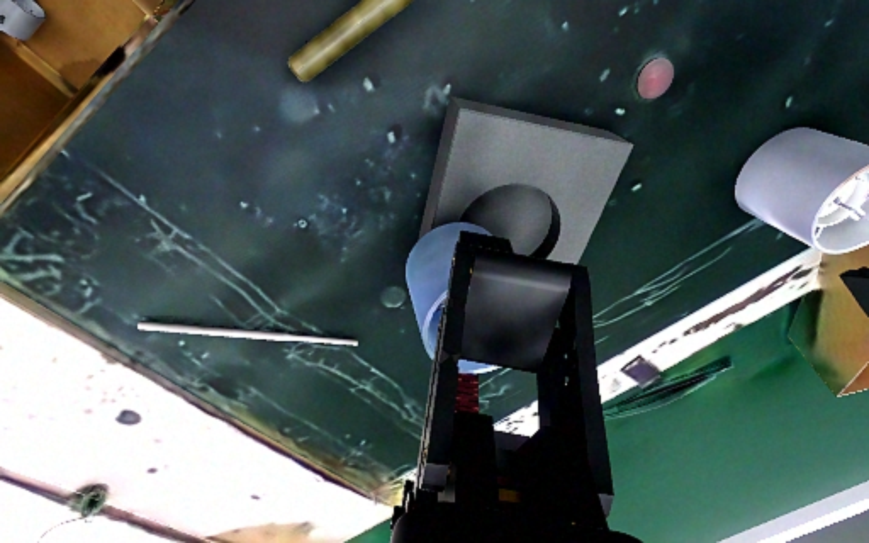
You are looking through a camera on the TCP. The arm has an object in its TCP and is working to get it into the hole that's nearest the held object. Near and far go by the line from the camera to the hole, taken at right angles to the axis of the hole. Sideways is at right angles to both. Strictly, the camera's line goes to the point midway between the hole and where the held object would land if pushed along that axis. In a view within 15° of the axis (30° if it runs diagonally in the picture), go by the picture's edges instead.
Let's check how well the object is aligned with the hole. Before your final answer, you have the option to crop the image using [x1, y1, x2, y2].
[270, 110, 670, 510]
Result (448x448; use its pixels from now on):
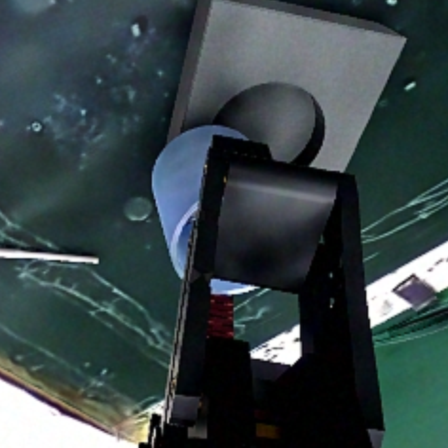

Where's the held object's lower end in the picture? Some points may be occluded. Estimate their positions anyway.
[206, 176]

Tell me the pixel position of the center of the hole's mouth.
[266, 140]

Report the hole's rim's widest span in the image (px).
123

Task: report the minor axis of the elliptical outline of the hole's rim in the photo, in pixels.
101

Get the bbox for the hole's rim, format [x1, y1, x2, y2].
[207, 82, 325, 189]

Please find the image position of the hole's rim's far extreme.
[283, 184]

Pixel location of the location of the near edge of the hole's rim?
[247, 88]

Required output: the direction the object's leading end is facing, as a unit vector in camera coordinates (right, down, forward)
[-0.21, -0.49, 0.85]

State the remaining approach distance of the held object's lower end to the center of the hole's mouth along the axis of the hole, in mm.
3.8 mm

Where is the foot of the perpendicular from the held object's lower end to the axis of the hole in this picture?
[268, 143]

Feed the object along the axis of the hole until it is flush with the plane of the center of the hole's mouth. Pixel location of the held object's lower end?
[205, 172]

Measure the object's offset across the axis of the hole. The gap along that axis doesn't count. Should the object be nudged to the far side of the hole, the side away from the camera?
No

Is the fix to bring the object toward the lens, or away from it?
Toward the lens, 3.1 mm.

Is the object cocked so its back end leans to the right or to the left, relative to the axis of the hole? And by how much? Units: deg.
6 degrees right

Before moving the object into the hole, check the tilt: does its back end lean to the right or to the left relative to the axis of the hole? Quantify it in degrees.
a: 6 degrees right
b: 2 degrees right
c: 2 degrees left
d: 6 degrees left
a
